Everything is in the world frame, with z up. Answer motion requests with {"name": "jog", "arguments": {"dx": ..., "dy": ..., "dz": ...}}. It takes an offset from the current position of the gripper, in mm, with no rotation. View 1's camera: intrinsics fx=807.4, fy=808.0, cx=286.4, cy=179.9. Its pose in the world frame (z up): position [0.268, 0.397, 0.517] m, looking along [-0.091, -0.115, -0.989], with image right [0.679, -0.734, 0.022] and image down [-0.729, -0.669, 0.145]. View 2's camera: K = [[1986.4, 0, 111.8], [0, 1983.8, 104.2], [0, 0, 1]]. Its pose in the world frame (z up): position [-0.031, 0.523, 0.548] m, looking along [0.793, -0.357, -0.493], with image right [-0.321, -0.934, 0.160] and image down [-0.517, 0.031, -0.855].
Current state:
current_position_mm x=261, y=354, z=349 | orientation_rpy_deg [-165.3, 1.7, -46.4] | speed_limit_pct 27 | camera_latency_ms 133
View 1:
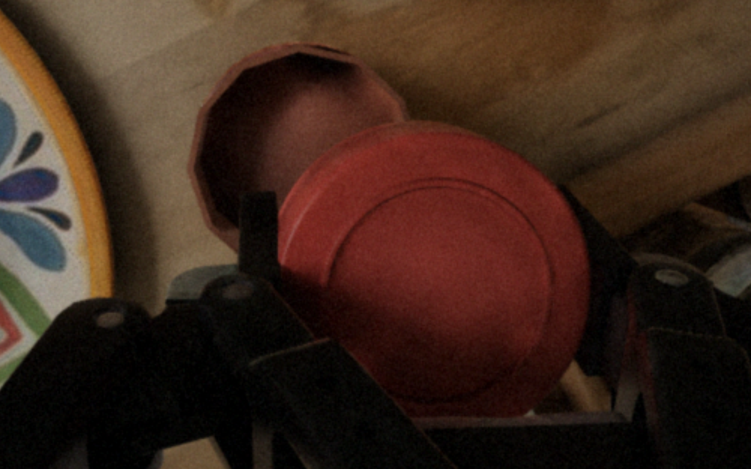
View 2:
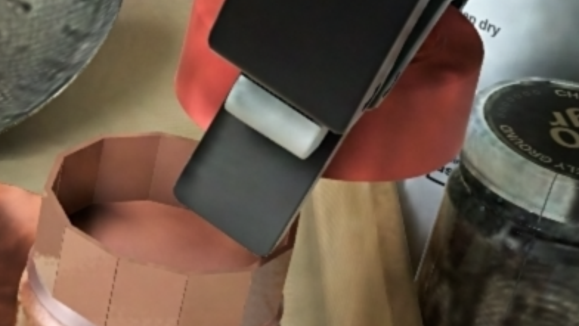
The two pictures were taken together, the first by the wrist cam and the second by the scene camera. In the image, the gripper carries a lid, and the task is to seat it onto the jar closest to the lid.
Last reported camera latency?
133 ms
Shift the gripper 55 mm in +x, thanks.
{"name": "jog", "arguments": {"dx": 55, "dy": 0, "dz": 0}}
